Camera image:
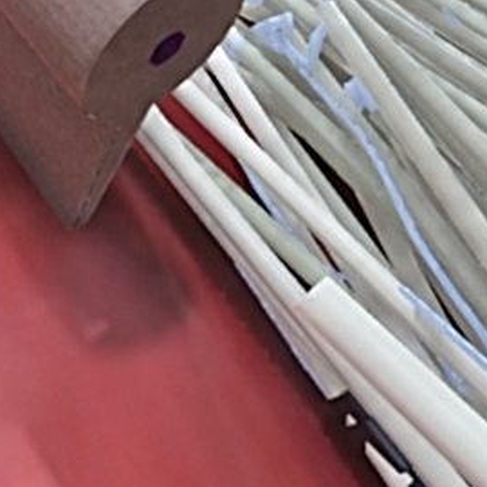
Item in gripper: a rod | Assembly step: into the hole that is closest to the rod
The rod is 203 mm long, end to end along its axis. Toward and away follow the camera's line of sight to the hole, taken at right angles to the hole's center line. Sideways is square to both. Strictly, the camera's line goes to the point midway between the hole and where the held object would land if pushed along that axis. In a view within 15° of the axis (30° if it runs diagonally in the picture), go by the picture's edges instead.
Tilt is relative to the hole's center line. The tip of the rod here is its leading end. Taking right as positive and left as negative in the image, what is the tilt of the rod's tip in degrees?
-5.6°
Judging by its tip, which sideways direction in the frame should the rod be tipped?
Right
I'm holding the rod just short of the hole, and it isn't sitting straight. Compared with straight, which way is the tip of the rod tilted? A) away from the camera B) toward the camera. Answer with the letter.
A
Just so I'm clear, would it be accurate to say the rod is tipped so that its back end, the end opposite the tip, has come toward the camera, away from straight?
Yes
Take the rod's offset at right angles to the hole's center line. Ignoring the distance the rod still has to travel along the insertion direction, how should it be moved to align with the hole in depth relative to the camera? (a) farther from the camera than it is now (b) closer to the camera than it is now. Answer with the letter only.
a
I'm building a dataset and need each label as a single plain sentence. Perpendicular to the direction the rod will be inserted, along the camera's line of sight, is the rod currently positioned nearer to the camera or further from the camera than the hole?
It is positioned nearer to the camera.
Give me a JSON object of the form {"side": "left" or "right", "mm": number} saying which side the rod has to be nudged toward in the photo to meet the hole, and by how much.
{"side": "right", "mm": 7.3}
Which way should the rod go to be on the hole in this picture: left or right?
right
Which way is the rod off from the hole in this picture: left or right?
left
